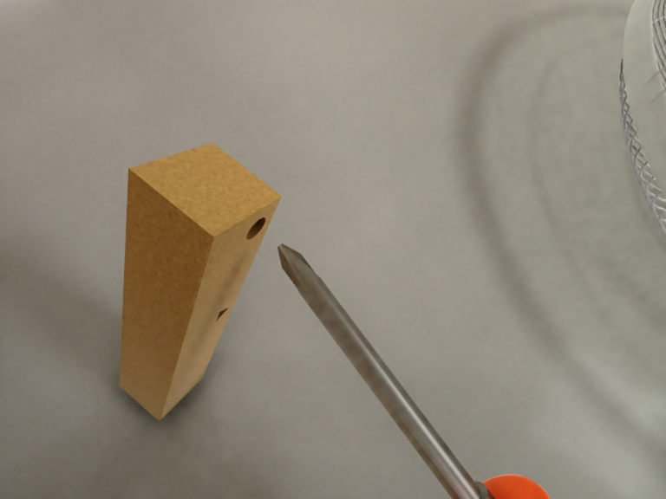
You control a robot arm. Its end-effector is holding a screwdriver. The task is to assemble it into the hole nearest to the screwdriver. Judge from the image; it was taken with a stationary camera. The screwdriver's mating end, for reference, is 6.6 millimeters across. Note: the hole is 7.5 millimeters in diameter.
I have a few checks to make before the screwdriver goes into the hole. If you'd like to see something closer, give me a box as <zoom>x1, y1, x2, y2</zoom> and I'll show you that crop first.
<zoom>190, 140, 390, 340</zoom>
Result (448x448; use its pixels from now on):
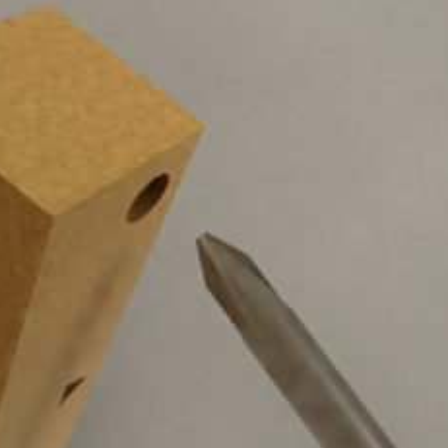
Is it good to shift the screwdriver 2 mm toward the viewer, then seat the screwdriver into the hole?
Not yet. That move goes the wrong way. Tilt the screwdriver's tail end 14.5 deg toward the top of the picture, pivoting on its leading end. Shift the screwdriver 2 mm away from the viewer. Then slide it straight in.
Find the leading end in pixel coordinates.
[201, 236]
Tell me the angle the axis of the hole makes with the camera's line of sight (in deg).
72.3 deg
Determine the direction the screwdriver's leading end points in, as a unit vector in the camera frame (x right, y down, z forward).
[-0.61, -0.79, 0.11]
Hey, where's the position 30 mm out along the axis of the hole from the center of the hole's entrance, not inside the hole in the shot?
[346, 356]
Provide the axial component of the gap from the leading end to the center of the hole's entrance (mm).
8 mm
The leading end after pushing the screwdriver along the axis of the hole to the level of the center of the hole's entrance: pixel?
[146, 192]
